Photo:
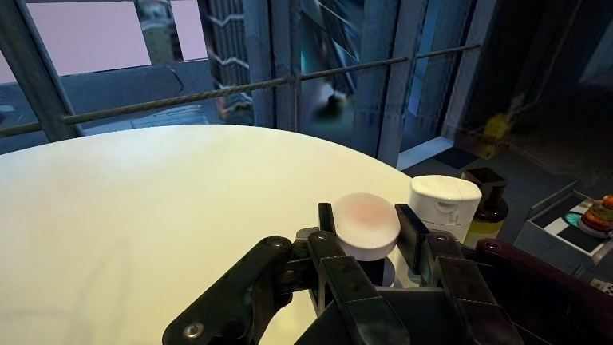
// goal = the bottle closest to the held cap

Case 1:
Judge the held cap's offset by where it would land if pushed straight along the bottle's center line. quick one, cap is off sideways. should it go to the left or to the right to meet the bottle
to the right

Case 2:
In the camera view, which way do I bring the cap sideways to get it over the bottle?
To the right

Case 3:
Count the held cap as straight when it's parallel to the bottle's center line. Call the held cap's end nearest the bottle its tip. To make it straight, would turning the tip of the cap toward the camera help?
Yes

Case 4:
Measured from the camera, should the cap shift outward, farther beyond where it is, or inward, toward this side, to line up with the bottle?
Inward

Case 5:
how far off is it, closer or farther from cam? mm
farther, 5 mm

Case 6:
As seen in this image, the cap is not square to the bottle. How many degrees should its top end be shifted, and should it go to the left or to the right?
2.2 degrees, to the left
